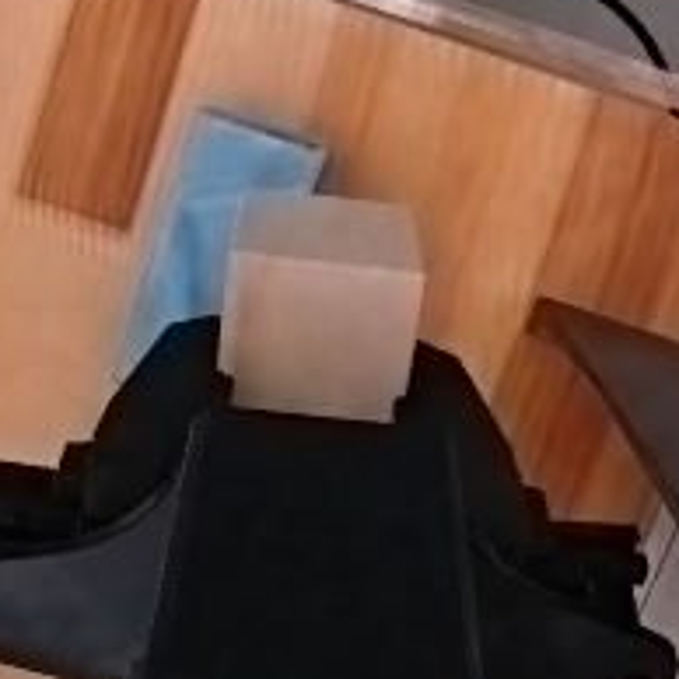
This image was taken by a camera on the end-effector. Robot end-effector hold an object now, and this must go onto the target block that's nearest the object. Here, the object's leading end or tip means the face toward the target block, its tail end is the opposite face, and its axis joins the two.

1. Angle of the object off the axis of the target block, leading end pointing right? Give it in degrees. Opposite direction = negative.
-1
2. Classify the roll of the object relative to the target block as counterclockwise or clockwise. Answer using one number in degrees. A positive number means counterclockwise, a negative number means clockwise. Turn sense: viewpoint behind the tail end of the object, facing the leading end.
+11
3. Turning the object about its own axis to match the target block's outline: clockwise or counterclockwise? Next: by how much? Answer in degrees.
11° clockwise
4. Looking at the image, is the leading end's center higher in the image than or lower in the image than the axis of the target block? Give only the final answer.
Lower
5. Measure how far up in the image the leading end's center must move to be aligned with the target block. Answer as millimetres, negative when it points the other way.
+10.4
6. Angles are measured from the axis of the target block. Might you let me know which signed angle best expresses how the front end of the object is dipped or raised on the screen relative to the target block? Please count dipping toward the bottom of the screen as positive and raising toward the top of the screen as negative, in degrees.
-15°
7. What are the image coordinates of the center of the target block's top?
(218, 269)
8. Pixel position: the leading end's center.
(308, 353)
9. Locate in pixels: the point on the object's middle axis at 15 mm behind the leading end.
(305, 396)
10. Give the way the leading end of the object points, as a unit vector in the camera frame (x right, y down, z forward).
[0.11, -0.33, 0.94]
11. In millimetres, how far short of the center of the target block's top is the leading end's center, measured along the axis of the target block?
Hard to tell from nearly end-on: about 7 to 31 mm. A side view would help.
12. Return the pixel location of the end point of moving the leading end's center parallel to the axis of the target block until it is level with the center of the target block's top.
(313, 322)
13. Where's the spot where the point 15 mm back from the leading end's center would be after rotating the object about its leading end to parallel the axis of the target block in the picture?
(304, 374)
